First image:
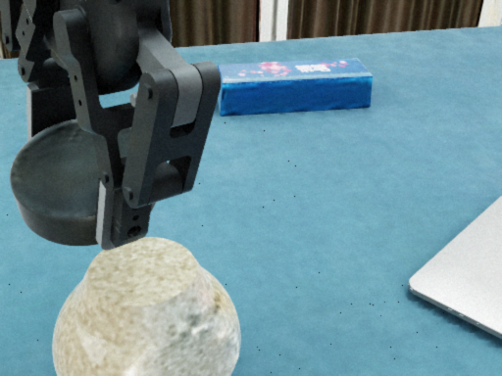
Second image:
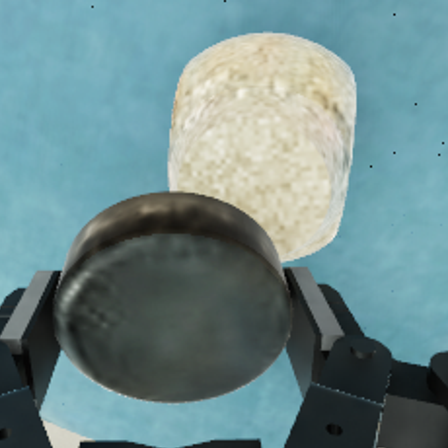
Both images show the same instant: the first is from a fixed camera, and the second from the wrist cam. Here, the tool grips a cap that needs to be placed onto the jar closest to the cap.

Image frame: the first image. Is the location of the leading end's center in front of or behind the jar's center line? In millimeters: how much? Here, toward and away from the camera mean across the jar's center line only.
behind, 12.1 mm
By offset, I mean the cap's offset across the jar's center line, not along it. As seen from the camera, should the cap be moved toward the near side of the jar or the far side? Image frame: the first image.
near
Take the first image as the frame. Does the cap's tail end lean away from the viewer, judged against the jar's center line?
no
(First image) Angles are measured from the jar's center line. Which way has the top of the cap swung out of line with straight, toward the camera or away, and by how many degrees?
Toward the camera, 15°
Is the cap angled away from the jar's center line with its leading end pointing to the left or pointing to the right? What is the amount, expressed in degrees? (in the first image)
right, 3°
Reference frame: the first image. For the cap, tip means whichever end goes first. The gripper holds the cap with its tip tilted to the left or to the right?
The tip is tilted to the right.
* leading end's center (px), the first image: (89, 191)
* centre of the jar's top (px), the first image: (142, 269)
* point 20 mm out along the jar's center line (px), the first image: (140, 237)
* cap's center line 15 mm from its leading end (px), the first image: (84, 170)
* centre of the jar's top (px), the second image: (251, 193)
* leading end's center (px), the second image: (172, 283)
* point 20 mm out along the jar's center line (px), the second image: (246, 216)
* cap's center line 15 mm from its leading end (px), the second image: (172, 319)
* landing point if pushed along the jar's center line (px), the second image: (196, 226)
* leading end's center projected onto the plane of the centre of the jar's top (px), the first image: (98, 259)
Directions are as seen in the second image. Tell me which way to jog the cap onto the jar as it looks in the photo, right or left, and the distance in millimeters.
Right, 15.4 millimeters
